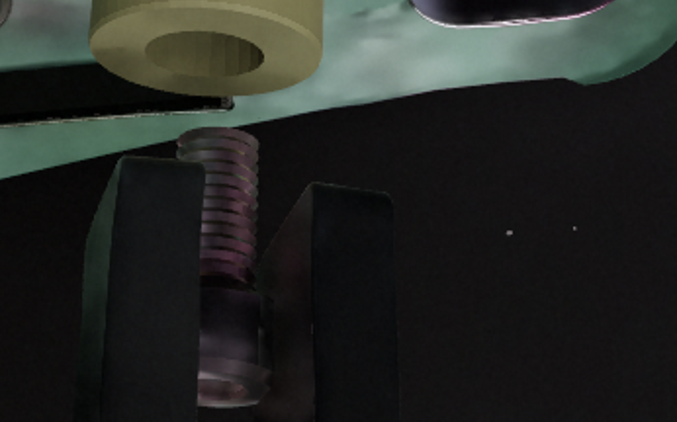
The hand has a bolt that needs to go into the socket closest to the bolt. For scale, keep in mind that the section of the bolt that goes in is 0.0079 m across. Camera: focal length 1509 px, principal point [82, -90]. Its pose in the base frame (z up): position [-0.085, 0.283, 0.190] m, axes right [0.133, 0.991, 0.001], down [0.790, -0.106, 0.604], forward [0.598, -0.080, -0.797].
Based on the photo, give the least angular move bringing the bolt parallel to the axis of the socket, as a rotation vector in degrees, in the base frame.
[1, 5, 0]

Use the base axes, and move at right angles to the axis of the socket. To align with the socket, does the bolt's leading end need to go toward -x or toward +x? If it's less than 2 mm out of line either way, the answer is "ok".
ok

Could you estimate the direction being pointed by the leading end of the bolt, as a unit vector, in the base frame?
[-0.33, 0.13, -0.94]

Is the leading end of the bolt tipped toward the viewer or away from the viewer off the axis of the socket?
away
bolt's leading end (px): [217, 143]
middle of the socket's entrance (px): [204, 54]
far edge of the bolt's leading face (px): [216, 160]
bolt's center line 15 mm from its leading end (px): [212, 295]
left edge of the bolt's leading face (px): [176, 141]
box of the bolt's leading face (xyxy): [176, 126, 259, 160]
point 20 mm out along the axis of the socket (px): [192, 254]
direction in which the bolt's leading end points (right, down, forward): [0.08, -0.84, 0.54]
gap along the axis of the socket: 8.7 mm
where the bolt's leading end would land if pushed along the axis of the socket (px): [222, 60]
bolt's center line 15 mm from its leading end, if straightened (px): [209, 299]
